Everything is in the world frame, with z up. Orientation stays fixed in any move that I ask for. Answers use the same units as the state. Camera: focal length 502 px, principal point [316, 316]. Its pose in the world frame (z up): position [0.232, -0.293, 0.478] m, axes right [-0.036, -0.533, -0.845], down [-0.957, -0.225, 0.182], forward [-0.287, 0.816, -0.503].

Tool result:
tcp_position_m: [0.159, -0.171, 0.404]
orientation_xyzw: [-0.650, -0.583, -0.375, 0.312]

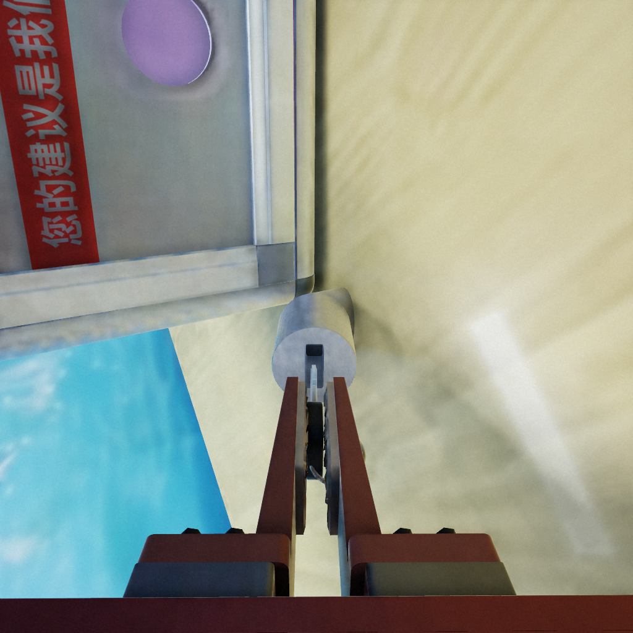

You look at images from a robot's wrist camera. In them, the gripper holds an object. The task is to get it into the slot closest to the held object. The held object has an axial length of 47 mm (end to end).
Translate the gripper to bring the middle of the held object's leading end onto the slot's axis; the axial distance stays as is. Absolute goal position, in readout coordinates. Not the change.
[0.158, -0.171, 0.404]

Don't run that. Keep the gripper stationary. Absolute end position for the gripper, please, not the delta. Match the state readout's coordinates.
[0.159, -0.171, 0.404]

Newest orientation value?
[-0.650, -0.583, -0.375, 0.312]
